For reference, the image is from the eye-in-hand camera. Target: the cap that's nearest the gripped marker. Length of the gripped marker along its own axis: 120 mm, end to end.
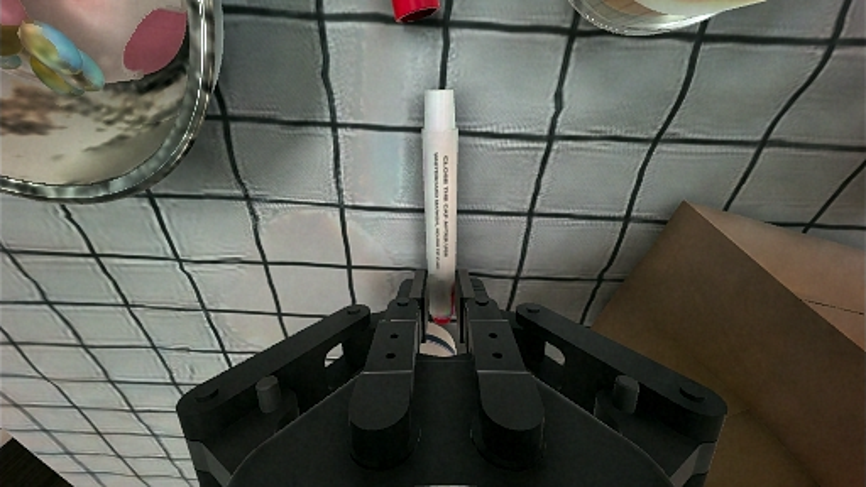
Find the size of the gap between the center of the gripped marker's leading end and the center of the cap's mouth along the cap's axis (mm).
24.3 mm
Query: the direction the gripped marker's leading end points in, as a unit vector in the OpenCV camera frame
[-0.02, -0.87, -0.49]
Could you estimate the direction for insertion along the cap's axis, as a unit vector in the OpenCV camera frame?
[-0.23, -0.85, -0.47]
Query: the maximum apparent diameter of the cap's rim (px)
39 px
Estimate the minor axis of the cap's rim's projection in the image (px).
8 px
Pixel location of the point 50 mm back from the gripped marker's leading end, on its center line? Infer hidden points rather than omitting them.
[440, 209]
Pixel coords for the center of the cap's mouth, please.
[417, 15]
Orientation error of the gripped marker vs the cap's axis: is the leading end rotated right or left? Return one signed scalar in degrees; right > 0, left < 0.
+12
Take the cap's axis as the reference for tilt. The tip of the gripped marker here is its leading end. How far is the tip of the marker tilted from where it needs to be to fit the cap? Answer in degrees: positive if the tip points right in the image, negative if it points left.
+12°
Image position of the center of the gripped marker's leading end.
[439, 89]
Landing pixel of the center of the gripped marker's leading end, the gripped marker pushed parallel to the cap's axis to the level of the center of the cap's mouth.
[424, 13]
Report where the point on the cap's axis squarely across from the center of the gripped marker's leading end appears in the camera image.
[433, 91]
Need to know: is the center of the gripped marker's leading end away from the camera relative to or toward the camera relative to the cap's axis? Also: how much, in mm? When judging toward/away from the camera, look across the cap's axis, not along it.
Hard to tell from this view: somewhere between 5.0 mm toward and 7.0 mm away. I'd look again from closer, or from another side.
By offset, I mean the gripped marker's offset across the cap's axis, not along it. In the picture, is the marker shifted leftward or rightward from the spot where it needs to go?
It's shifted rightward.
